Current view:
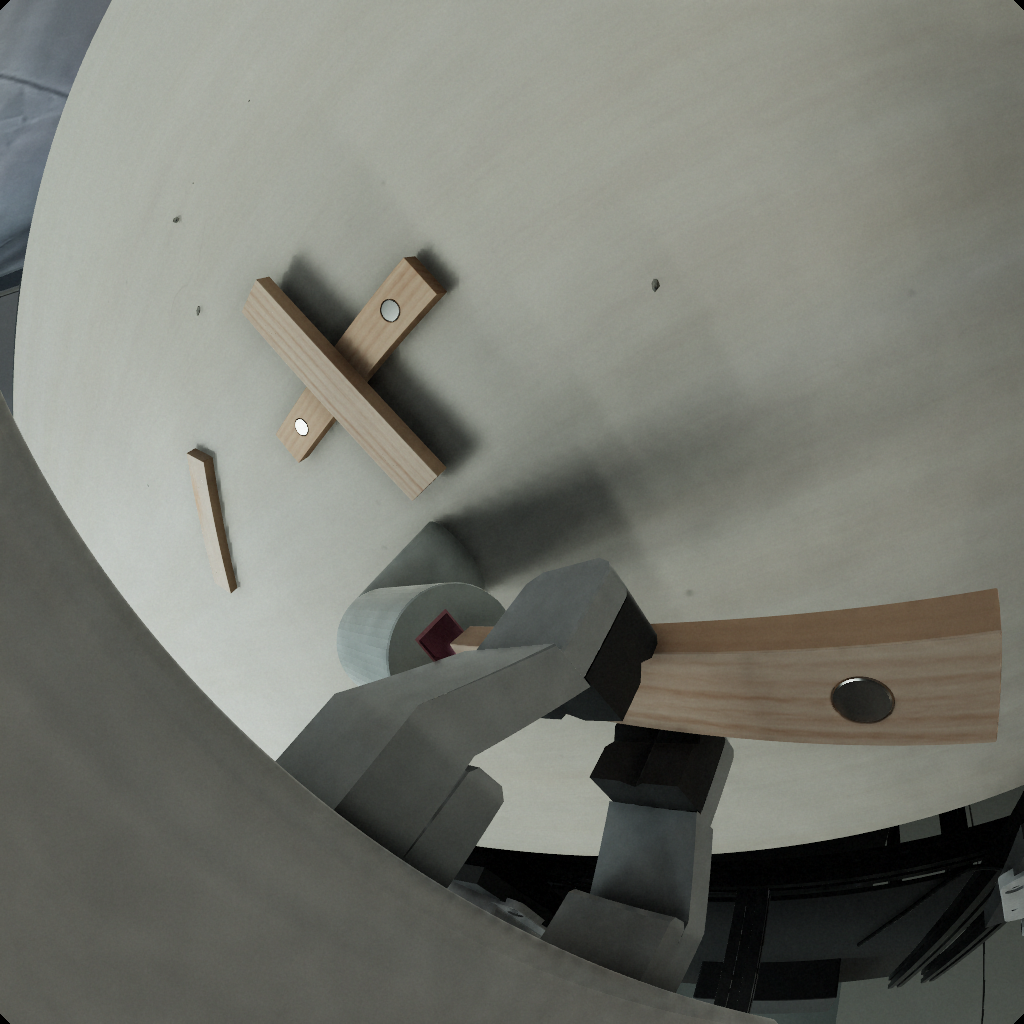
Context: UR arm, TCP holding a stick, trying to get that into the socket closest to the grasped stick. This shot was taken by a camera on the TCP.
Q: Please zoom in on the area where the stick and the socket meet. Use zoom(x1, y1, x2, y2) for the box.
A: zoom(370, 560, 550, 740)
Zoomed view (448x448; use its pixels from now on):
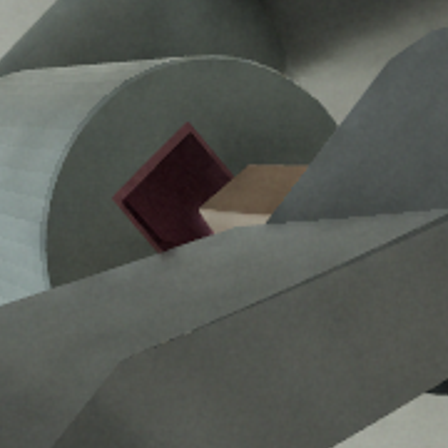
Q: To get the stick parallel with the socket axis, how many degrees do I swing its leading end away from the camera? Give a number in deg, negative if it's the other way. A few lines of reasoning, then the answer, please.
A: Leading end at [269, 255]
10 mm back along its center line: [326, 262]
If it were straight, that would be at [323, 265]
The difference has a component of 2.1 px away from the camera
At about 9.18 px/mm, that's 2.1 / 9.18 = 0.2 mm
Its tail end leans asin(0.2 / 10) = 1° that way, so its leading end points toward the camera
Answer: 1
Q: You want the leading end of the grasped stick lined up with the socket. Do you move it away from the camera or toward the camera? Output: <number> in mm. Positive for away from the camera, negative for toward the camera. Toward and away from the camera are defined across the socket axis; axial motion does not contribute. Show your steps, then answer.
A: Leading end at [269, 255], socket at [218, 239]
Gap along the axis ≈ 7.8 mm
Pushed straight in, it lands at [232, 248]
Its miss has a component of 15.1 px away from the camera
Scale that way ≈ 8.52 px/mm
Offset = 15.1 / 8.52 = 1.8 mm
Answer: -1.8
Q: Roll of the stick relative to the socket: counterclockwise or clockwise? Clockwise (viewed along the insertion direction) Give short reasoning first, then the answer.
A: Across its leading end, its midline runs from [244, 278] to [293, 233]
Matched to the socket, that would run from [246, 281] to [291, 230]
So it's rolled about 7° clockwise
Answer: clockwise
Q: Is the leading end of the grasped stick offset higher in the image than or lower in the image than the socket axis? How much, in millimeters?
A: 0.6 mm lower
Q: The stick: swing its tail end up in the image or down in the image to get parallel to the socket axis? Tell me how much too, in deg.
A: 2 degrees down
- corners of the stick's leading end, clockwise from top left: [196, 208], [248, 164], [338, 298], [290, 344]
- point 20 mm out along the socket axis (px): [321, 258]
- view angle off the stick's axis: 32 degrees
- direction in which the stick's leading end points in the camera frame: [-0.58, 0.19, 0.79]
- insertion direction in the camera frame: [-0.55, 0.16, 0.82]
